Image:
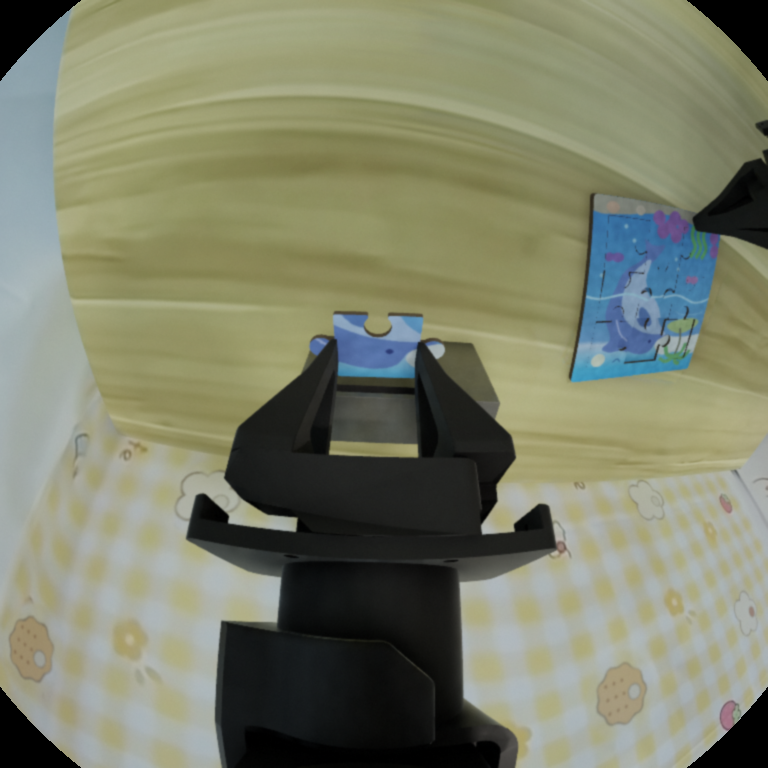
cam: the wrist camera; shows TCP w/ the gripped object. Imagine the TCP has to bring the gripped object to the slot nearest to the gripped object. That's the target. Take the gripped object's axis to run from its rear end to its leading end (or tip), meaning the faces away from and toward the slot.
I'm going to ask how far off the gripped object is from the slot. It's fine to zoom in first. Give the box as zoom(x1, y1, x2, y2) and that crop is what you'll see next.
zoom(250, 190, 530, 470)
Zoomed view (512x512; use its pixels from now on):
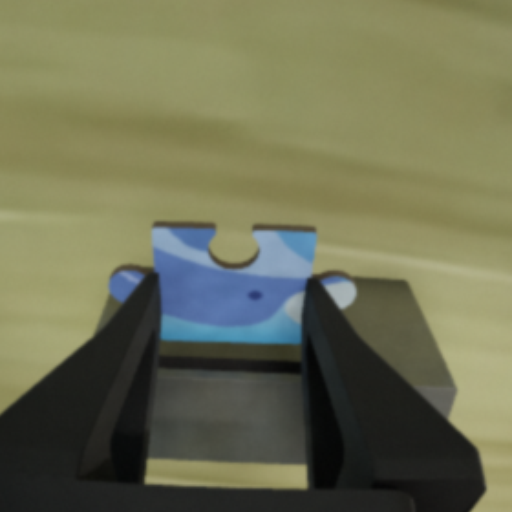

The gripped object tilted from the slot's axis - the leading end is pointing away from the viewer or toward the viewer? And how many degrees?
away, 14°
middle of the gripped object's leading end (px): [230, 338]
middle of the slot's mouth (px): [242, 365]
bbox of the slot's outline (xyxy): [124, 353, 358, 376]
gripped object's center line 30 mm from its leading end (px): [233, 256]
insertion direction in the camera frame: [-0.05, 0.82, 0.56]
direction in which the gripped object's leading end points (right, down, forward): [-0.04, 0.67, 0.75]
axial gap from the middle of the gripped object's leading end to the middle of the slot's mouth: 7.8 mm
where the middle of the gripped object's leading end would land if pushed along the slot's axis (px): [229, 361]
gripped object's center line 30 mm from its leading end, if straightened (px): [235, 241]
